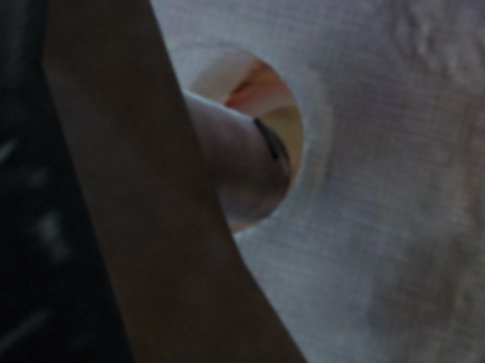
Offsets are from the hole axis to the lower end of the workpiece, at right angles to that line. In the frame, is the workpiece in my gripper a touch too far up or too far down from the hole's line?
down

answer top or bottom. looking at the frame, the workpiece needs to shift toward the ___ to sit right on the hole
top

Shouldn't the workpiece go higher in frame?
Yes

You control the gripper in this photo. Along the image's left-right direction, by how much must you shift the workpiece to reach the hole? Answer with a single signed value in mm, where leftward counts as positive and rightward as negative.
+7 mm
